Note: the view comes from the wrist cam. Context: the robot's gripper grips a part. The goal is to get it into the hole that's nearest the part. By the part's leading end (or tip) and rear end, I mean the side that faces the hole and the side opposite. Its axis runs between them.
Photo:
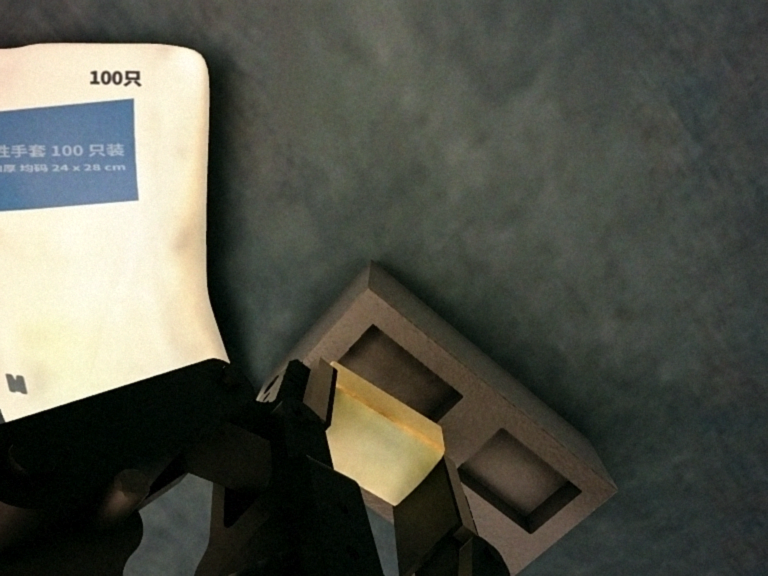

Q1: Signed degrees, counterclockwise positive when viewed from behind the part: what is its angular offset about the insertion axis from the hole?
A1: +6.6

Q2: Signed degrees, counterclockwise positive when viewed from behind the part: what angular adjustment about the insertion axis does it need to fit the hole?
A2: -6.6

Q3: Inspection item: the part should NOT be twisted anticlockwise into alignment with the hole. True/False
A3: True

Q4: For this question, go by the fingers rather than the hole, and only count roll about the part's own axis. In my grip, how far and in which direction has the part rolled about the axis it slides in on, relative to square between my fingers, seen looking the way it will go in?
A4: 6.9° counterclockwise

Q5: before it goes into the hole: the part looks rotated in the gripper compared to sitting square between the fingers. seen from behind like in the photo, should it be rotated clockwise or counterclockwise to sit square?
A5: clockwise

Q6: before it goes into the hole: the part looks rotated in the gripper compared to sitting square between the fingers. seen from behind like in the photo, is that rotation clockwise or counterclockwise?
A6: counterclockwise

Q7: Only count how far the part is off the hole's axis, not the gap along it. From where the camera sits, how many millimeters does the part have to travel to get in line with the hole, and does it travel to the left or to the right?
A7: 9 mm, to the right
